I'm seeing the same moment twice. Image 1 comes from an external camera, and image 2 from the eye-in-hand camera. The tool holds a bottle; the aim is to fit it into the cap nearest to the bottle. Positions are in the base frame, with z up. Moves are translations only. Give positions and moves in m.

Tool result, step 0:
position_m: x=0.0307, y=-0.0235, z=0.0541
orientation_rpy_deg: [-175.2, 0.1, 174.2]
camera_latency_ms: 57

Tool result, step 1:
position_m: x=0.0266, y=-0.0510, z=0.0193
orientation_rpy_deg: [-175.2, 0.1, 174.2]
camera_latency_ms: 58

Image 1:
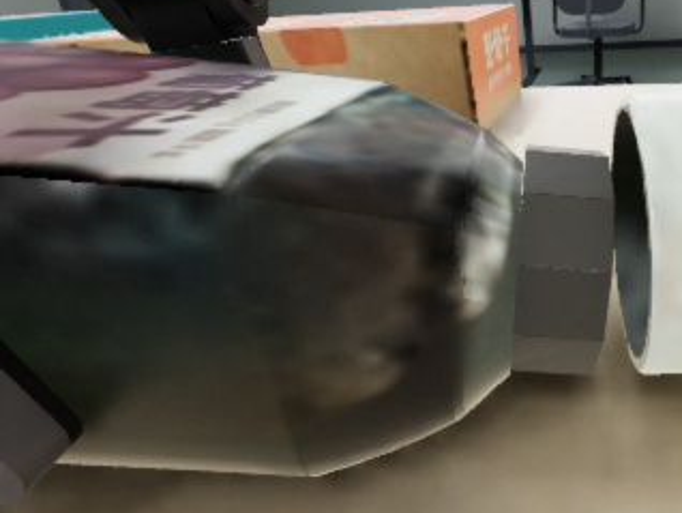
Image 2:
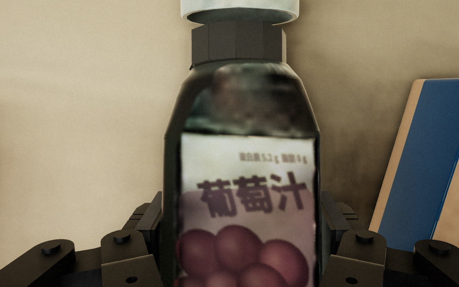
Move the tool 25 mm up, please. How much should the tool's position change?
x=0.0000, y=0.0000, z=0.0250
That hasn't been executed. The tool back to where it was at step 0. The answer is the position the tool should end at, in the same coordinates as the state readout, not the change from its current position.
x=0.0307, y=-0.0235, z=0.0541
